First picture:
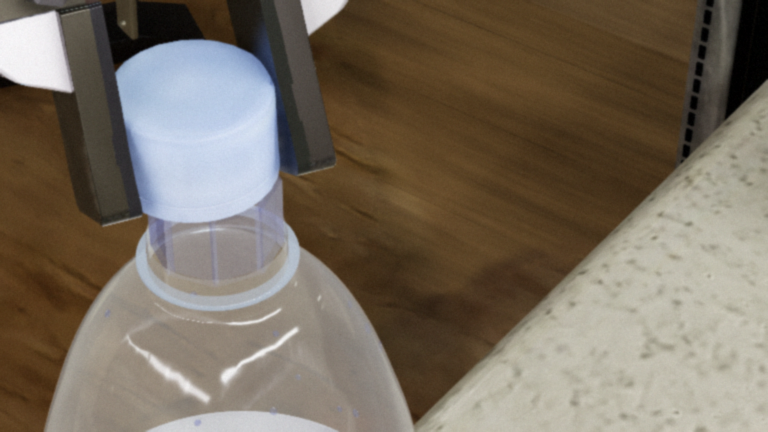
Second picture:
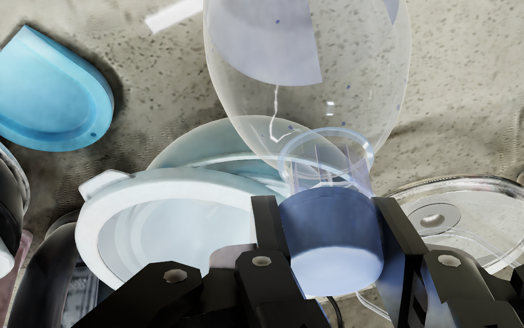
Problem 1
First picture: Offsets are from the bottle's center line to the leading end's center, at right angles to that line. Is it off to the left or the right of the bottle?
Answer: left
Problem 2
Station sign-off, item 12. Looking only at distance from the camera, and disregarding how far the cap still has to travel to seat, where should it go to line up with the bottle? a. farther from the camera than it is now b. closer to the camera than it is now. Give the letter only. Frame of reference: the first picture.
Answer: a
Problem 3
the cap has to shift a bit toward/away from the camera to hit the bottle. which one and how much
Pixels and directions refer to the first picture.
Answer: away, 0.9 mm
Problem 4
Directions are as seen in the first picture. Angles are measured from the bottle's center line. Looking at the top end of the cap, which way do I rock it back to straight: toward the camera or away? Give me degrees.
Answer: Away from the camera, 2°
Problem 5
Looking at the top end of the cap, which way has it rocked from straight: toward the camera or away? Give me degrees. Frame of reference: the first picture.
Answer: Toward the camera, 2°
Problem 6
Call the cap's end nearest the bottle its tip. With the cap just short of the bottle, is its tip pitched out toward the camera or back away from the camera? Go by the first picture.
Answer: Back away from the camera
